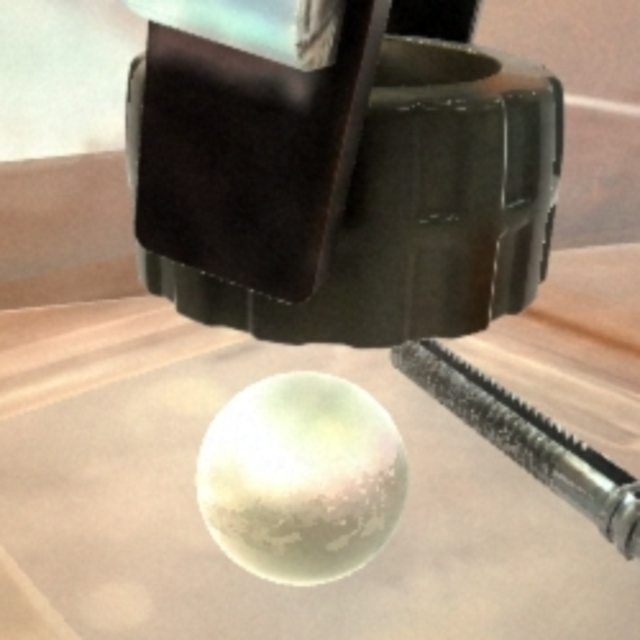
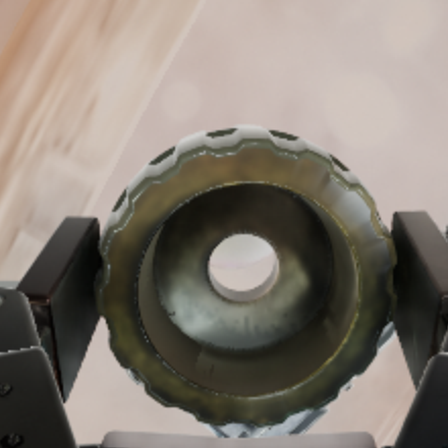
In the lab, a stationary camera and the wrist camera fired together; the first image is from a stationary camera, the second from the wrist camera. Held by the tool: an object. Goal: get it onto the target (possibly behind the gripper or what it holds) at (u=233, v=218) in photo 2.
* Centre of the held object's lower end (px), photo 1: (342, 261)
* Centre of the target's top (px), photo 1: (306, 387)
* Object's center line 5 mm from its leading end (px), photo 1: (343, 229)
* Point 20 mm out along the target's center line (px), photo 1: (309, 275)
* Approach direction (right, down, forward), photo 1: [-0.06, 0.88, 0.47]
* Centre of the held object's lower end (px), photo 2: (241, 258)
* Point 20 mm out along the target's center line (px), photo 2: (236, 234)
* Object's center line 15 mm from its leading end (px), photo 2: (245, 274)
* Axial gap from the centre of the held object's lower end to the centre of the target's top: 23 mm
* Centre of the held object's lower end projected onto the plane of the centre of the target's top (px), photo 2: (236, 236)
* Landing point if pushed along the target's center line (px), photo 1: (336, 390)
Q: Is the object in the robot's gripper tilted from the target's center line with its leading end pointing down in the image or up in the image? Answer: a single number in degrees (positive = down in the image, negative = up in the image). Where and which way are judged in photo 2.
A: 1
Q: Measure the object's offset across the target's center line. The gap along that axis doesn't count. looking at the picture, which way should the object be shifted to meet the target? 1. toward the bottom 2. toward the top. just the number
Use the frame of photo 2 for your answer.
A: 2
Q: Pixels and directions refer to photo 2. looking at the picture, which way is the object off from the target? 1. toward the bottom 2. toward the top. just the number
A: 1
